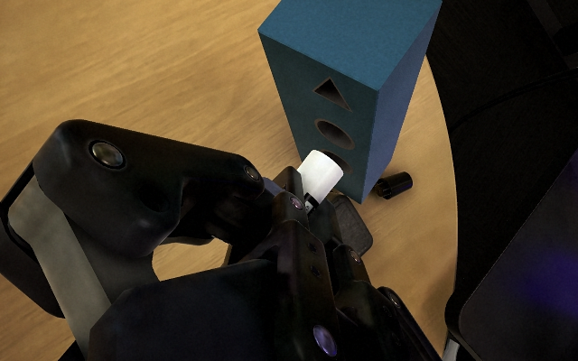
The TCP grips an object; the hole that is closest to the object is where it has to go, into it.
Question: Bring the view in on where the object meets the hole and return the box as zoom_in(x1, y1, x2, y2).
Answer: zoom_in(300, 80, 420, 200)
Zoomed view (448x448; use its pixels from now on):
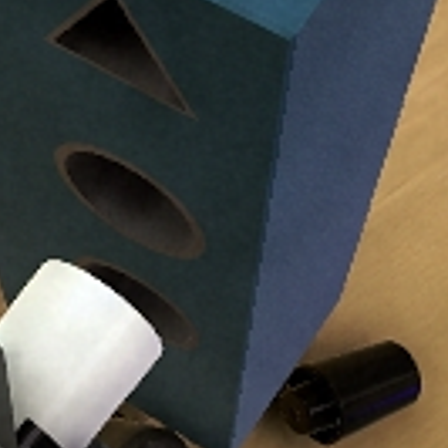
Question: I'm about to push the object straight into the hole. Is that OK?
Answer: Not yet. Swing the object's rear end 3 deg right and 2 deg towards the camera, pivoting on its leading end. Shift the object 5.1 mm left and 4.2 mm away from the camera. Then guide it straight in.
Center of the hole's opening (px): (128, 202)
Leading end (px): (104, 305)
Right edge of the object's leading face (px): (162, 351)
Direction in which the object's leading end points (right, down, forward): [0.62, -0.77, 0.13]
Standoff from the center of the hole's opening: 14.3 mm
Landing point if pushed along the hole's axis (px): (168, 215)
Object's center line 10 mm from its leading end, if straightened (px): (58, 370)
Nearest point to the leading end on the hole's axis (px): (65, 289)
